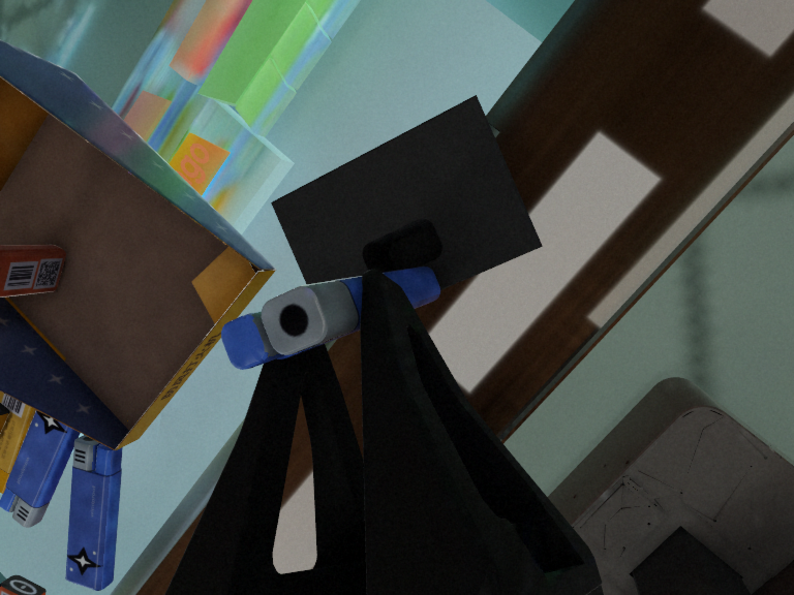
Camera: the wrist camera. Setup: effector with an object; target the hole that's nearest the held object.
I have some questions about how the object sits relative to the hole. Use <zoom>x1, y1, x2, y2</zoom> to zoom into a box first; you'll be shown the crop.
<zoom>230, 140, 500, 410</zoom>
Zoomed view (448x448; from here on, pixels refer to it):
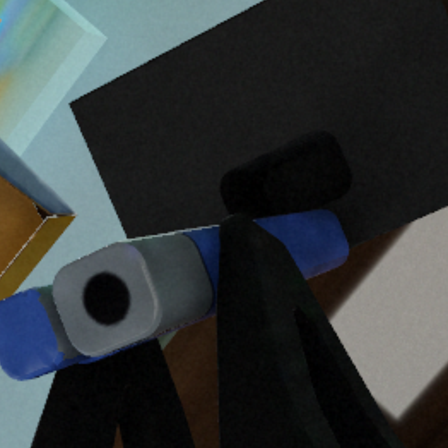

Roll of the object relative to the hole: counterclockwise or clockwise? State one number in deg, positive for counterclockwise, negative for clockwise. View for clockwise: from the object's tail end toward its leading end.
-1

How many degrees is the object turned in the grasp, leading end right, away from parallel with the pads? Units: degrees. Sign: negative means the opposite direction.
0

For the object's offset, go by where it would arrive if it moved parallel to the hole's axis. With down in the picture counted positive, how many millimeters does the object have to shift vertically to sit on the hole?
-14.0 mm

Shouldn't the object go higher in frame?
Yes

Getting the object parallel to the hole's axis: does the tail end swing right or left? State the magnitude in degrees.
Right, 5°

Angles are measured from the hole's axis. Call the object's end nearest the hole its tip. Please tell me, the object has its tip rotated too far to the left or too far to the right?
Too far to the right.

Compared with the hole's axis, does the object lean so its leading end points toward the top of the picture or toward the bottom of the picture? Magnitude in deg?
0°

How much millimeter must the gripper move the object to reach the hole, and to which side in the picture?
3.7 mm to the left

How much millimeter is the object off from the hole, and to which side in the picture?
3.7 mm to the right

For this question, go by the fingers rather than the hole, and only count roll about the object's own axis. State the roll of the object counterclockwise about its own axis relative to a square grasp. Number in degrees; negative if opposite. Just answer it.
-1

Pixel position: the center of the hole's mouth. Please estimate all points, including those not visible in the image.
[284, 183]

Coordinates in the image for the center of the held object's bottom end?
[288, 254]

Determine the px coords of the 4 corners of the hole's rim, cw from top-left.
[213, 178], [329, 122], [358, 189], [241, 242]

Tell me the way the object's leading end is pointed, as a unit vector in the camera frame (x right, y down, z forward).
[0.33, -0.10, 0.94]

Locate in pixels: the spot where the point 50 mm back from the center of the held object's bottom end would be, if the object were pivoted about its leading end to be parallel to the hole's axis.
[211, 286]

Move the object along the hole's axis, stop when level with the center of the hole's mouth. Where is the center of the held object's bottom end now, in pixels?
[301, 249]
